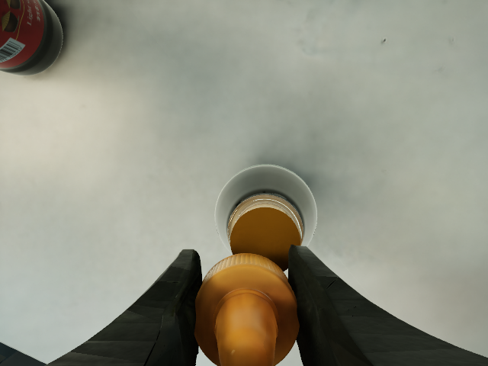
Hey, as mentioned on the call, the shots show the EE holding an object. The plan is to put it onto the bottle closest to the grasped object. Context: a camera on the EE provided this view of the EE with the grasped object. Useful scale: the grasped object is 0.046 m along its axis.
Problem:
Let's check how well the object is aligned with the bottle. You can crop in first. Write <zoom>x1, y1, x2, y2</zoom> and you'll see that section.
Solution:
<zoom>60, 76, 350, 366</zoom>
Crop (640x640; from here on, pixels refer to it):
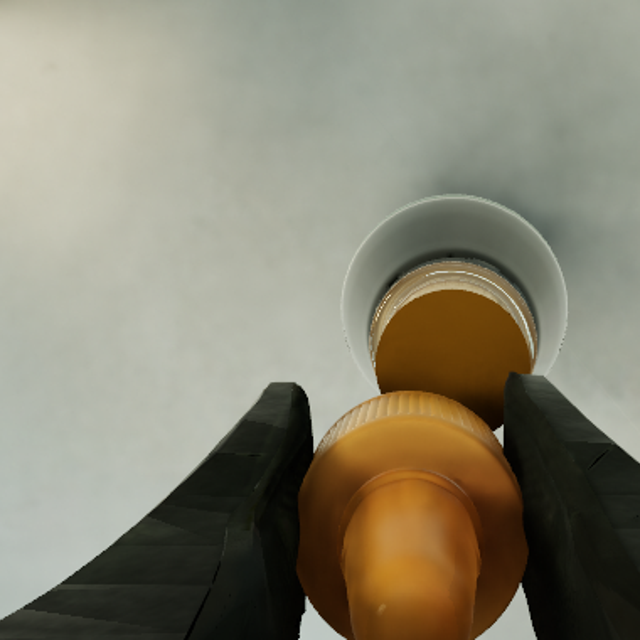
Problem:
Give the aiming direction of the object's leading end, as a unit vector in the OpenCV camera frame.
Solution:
[0.00, 0.05, 1.00]
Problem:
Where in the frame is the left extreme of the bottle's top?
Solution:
[374, 357]
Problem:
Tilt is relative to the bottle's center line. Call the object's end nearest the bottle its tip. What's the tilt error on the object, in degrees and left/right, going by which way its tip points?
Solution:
3° left
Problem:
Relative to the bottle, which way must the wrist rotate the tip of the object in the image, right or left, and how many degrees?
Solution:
Right, 3 degrees
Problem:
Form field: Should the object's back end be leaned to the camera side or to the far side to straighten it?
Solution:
The back end should be leaned 6° to the far side.
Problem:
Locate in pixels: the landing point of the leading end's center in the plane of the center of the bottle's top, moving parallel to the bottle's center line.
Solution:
[414, 465]
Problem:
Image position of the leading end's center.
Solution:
[409, 495]
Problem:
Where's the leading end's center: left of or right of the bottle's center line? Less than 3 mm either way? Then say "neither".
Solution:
left
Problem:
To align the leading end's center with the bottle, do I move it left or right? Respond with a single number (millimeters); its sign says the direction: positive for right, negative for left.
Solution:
4.5
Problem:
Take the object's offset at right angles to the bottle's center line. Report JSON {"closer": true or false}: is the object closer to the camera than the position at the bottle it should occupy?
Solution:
{"closer": false}
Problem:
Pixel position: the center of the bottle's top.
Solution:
[452, 366]
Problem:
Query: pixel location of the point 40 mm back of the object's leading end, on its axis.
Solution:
[411, 608]
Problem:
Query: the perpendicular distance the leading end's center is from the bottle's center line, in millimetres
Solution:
17.7 mm
